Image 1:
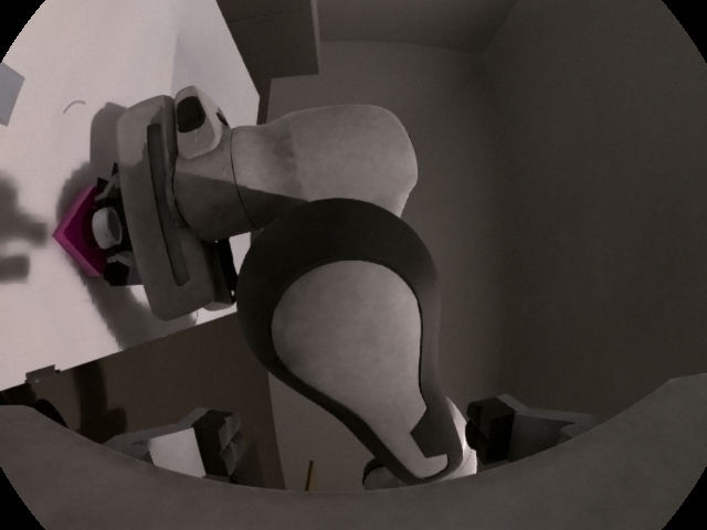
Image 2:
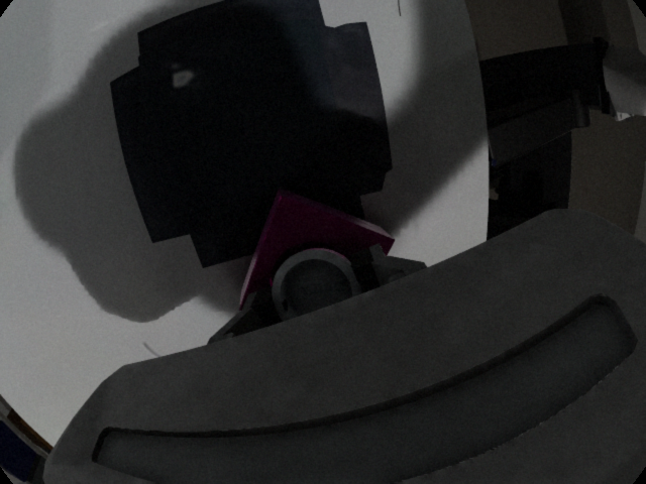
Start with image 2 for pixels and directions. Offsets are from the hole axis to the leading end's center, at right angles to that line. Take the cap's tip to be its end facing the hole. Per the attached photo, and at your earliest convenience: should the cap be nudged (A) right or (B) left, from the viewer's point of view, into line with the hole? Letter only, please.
B
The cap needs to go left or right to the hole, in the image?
Left
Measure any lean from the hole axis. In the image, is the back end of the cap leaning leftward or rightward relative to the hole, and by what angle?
Leftward, 13°
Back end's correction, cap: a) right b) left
a
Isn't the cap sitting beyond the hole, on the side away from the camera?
Yes
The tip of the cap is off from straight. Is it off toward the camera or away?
away
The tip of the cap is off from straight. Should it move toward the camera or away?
toward
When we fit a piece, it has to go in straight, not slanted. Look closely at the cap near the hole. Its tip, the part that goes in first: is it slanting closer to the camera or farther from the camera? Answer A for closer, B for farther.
B
